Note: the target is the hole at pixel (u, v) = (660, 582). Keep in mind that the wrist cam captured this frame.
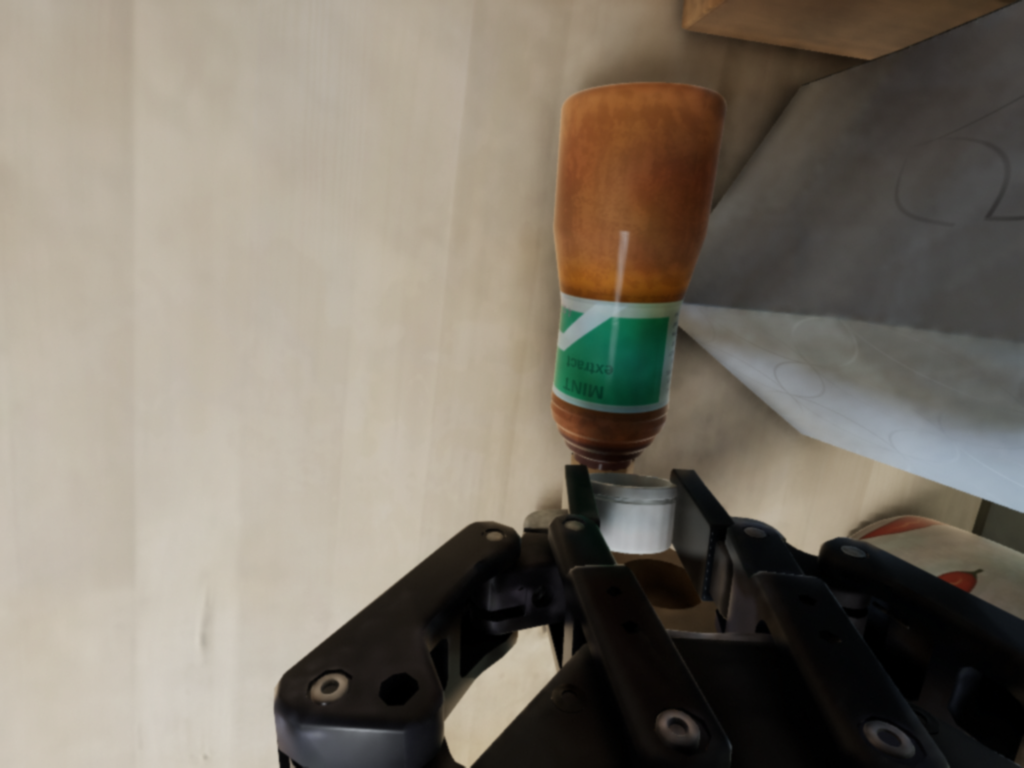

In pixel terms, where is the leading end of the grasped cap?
x=625, y=542
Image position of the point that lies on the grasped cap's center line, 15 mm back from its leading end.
x=627, y=494
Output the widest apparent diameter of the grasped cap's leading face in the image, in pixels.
91 px
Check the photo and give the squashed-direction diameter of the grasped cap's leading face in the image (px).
23 px
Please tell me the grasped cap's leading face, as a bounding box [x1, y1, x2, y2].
[580, 531, 671, 556]
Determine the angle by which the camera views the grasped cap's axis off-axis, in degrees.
76°
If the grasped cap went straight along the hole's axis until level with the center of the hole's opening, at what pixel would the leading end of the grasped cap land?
x=618, y=607
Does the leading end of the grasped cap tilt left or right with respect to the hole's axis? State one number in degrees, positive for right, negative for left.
4
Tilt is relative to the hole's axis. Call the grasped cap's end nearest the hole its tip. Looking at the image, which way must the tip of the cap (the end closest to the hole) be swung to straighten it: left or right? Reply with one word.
left
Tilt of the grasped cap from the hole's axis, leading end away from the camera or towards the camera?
Towards
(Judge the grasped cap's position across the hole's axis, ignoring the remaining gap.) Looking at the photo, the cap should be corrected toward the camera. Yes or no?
No
